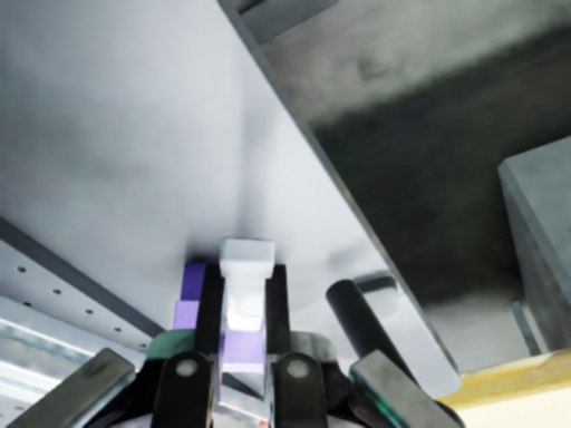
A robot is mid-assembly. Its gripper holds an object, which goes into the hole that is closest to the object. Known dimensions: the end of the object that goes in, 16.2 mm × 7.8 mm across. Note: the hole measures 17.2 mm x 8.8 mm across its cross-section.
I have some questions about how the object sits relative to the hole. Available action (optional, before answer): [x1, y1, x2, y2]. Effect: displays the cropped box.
[180, 260, 300, 380]
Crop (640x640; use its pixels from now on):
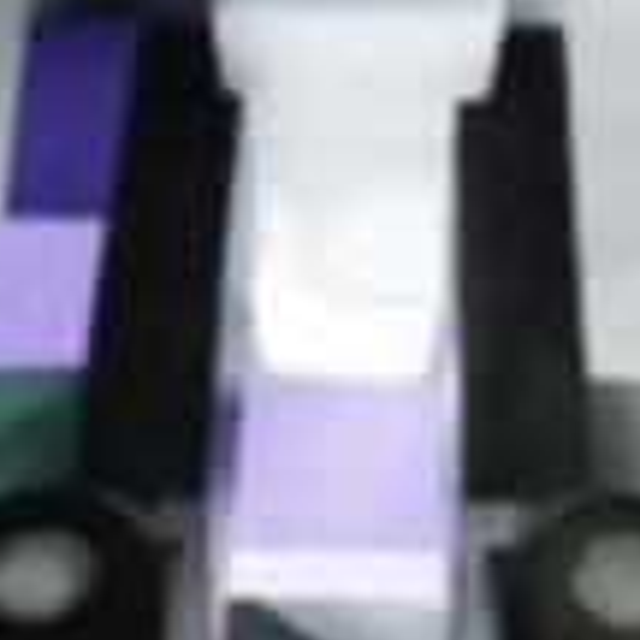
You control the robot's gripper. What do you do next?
Swing the object's back end 9.2° away from the camera, pivoting on its leading end. Shift the object 2.4 mm left. Then slide it straight in.
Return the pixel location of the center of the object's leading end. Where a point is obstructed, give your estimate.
[348, 333]
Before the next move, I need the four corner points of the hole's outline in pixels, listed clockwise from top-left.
[238, 284], [413, 289], [411, 376], [233, 372]
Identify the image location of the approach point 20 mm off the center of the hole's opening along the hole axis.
[331, 259]
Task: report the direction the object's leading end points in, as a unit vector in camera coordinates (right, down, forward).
[-0.09, 0.37, 0.92]
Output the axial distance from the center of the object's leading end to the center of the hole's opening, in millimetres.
0.9 mm
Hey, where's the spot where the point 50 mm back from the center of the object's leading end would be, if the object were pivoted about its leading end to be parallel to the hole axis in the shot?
[374, 135]
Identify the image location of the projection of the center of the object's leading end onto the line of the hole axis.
[324, 327]
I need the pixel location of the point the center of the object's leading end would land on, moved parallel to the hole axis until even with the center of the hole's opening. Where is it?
[348, 335]
